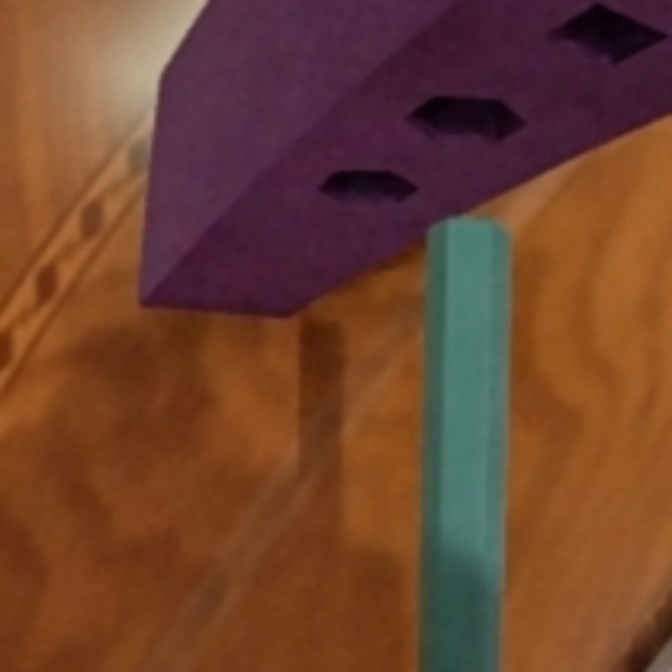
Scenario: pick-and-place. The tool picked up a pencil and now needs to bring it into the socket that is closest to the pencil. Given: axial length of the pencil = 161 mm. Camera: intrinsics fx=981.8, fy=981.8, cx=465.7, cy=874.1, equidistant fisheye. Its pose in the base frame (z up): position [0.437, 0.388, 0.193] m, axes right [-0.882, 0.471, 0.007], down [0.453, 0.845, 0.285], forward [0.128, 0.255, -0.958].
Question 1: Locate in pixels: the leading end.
(469, 228)
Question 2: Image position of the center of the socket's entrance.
(465, 120)
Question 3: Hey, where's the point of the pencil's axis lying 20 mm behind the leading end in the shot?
(465, 403)
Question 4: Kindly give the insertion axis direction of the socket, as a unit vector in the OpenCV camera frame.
[0.03, -0.96, -0.29]
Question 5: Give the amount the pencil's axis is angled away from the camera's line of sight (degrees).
71
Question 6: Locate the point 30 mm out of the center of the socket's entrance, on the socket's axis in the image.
(456, 364)
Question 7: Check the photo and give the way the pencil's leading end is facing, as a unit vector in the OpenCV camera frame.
[0.02, -0.95, -0.32]
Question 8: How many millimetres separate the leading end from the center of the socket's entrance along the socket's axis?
14.7 mm
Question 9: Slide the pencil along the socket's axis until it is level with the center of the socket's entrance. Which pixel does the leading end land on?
(473, 112)
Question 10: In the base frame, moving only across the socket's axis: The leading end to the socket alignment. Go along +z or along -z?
-z
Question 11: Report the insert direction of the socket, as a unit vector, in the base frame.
[-0.50, -0.87, 0.00]
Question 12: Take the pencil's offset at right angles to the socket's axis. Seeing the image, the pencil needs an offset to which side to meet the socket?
The left
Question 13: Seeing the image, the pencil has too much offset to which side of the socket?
The right
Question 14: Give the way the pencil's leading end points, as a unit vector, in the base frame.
[-0.49, -0.87, 0.03]
